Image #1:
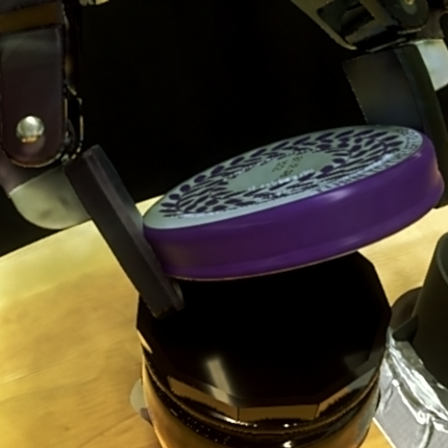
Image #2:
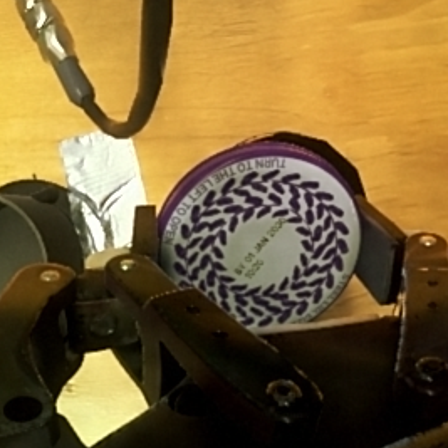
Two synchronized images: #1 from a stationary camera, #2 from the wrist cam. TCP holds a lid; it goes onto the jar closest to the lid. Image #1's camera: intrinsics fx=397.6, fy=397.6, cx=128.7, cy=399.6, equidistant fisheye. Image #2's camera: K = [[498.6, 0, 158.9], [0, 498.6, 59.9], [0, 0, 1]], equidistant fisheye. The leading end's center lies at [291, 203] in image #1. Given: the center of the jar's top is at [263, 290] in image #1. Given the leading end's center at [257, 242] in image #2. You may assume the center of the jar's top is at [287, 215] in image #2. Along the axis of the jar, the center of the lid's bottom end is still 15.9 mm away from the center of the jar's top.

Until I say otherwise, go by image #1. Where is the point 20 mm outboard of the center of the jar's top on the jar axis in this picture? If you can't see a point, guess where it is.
[262, 219]
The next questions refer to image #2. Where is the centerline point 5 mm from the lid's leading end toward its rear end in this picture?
[261, 249]
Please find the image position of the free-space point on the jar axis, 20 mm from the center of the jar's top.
[291, 214]
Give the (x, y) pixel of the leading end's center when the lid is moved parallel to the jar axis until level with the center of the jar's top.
[257, 240]
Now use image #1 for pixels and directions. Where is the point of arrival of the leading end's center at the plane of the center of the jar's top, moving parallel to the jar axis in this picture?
[289, 256]
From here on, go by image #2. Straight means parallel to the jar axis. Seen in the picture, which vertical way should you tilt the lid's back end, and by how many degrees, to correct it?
Up, 24°
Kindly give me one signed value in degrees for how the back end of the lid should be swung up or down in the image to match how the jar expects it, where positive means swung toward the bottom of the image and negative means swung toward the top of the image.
-24°
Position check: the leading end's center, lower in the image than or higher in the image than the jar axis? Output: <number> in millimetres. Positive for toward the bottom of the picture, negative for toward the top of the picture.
8
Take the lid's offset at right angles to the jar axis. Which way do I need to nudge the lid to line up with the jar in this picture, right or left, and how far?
Right, 11 mm
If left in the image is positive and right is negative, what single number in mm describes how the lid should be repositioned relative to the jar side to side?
-11 mm
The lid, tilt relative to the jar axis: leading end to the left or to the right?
Left
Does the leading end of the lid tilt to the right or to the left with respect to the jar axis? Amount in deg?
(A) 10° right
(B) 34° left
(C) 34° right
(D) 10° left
D
